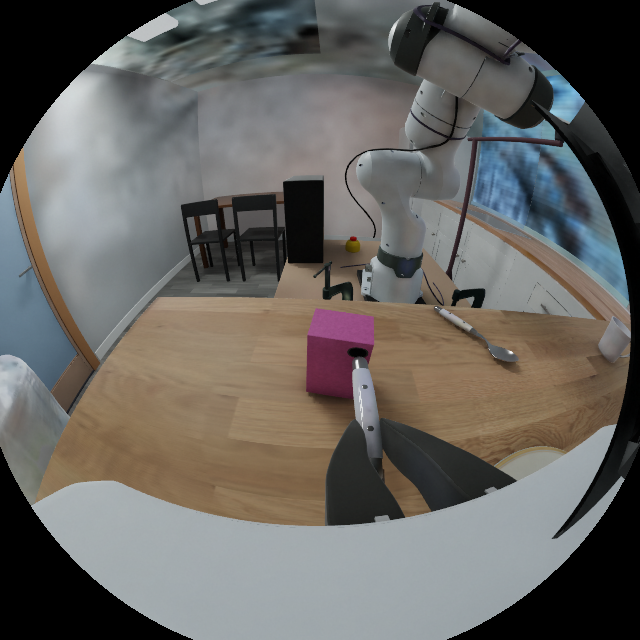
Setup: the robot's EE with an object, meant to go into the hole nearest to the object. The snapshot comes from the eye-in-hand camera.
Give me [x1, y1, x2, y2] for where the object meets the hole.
[310, 310, 410, 410]
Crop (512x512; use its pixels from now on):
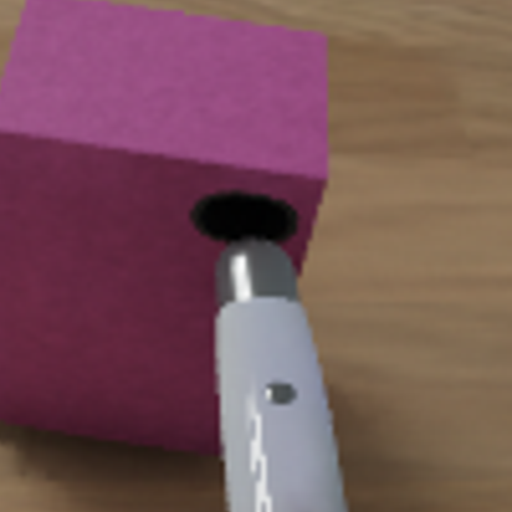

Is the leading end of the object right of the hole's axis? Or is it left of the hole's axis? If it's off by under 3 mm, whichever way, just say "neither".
neither

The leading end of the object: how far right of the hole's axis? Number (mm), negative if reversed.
1.1

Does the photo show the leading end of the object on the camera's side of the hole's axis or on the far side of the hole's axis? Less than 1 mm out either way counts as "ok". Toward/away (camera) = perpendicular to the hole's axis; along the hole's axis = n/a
Camera's side

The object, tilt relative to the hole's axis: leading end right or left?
Left

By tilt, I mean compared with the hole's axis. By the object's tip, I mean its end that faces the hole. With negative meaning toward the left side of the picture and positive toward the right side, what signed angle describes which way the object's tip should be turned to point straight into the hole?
+9°

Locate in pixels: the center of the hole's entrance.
(244, 219)

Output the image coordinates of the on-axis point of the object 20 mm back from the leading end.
(264, 341)

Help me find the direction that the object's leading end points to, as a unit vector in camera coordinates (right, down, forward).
[0.01, -0.59, 0.81]

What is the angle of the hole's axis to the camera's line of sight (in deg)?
45

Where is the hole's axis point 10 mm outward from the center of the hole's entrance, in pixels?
(241, 263)

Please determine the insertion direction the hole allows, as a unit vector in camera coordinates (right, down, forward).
[0.16, -0.60, 0.78]

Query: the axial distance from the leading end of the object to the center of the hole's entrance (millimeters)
10.3

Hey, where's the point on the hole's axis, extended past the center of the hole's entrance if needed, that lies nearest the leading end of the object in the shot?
(241, 265)

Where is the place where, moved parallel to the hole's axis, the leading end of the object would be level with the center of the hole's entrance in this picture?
(252, 198)
